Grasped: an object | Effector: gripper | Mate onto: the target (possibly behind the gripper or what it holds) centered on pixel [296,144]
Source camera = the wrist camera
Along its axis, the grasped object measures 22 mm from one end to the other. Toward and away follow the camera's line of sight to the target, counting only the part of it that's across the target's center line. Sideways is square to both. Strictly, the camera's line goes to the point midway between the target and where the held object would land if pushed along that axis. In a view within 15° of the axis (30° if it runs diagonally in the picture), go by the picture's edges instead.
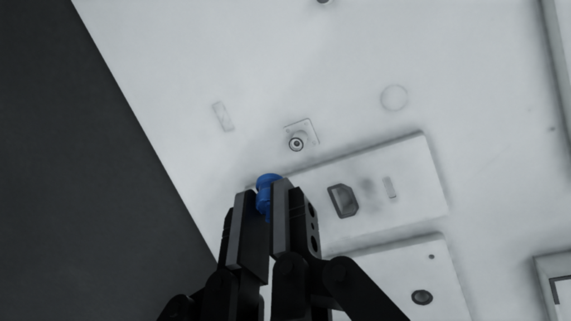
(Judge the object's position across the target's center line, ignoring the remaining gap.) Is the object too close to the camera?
No.

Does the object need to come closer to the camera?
Yes.

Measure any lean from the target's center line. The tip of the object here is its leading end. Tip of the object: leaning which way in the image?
Left

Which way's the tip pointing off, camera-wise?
Toward the camera.

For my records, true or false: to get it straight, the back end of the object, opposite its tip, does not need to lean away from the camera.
True
